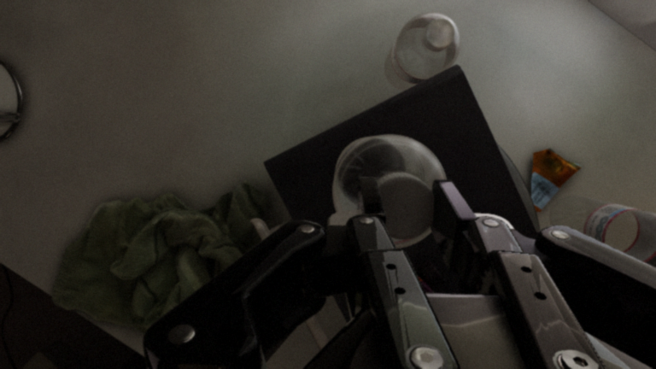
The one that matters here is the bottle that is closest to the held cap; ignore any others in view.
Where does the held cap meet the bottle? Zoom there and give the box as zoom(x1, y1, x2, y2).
zoom(330, 140, 460, 270)
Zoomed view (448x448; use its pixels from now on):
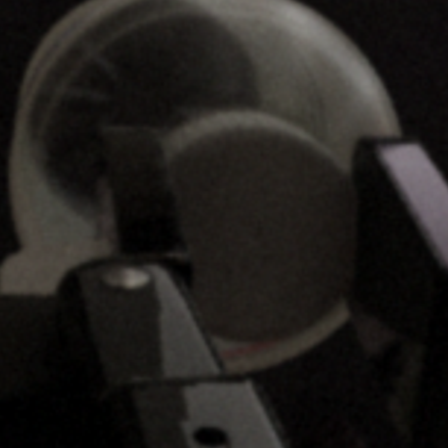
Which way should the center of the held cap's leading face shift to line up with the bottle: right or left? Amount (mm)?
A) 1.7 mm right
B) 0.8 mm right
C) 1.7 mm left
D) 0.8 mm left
A
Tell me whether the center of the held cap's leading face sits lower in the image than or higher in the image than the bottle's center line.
higher
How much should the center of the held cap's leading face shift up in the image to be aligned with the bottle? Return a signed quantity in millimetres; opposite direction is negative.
-1.5
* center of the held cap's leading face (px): (237, 218)
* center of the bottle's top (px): (236, 212)
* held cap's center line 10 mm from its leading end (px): (250, 231)
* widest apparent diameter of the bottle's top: 210 px
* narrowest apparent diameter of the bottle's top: 203 px
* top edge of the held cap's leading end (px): (240, 111)
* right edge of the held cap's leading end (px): (345, 218)
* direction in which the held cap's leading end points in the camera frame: [0.02, -0.11, 0.99]
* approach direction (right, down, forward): [0.03, -0.12, 0.99]
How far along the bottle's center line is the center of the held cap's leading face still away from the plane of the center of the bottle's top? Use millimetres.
Can't tell exactly when looking along the axis: probably 3 to 23 mm. A side view would settle it.
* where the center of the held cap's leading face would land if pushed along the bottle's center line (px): (223, 201)
